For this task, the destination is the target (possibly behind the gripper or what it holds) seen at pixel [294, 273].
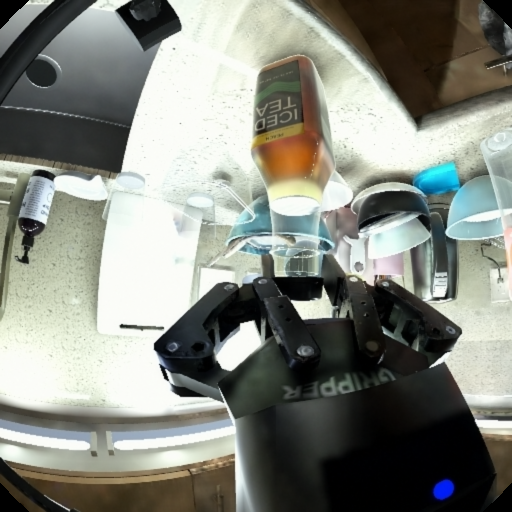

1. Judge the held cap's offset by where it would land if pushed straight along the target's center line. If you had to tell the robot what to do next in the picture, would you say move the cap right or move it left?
I'd say move it left.
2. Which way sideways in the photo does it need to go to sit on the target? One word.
left
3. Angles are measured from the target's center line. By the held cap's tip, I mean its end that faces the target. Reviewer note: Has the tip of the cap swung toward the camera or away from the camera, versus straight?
The tip has swung 3° toward the camera.
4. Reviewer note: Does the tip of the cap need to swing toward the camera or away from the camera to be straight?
The tip needs to swing 3° away from the camera.
